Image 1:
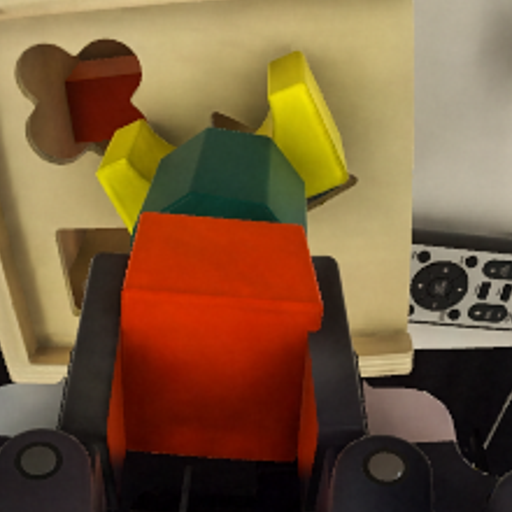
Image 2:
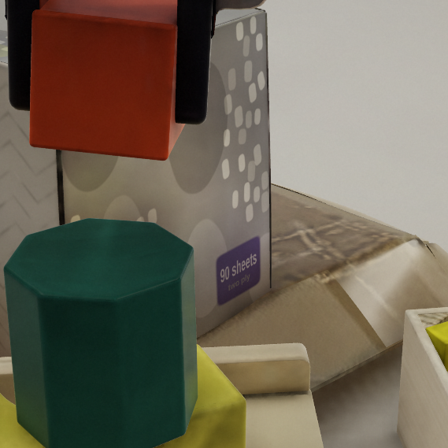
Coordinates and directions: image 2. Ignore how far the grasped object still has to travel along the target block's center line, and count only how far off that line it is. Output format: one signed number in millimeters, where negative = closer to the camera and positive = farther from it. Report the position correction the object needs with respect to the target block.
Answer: -11.9

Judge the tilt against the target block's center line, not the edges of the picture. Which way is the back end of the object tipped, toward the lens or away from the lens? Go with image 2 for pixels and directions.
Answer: Away from the lens

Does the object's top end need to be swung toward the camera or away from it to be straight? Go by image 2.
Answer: The top end needs to be swung toward the camera.

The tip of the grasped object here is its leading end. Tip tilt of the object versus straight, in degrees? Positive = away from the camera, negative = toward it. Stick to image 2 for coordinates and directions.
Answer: -6°

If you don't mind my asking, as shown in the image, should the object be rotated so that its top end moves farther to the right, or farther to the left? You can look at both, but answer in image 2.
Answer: Its top end should move 5° farther to the left.

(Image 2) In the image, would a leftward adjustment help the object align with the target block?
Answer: Yes

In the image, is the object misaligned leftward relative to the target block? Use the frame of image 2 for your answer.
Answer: No

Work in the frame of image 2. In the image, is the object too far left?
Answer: No
